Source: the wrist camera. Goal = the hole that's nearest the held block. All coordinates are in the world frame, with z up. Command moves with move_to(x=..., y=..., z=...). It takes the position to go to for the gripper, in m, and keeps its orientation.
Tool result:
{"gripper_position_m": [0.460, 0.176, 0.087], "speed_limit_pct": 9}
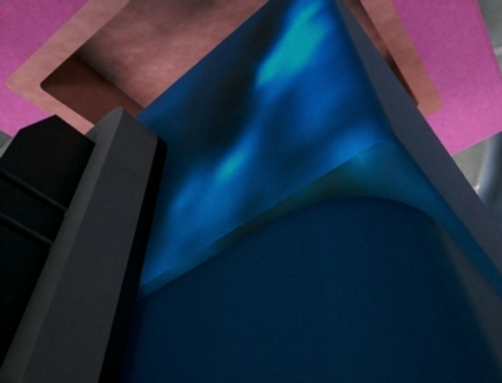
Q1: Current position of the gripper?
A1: [0.460, 0.176, 0.087]
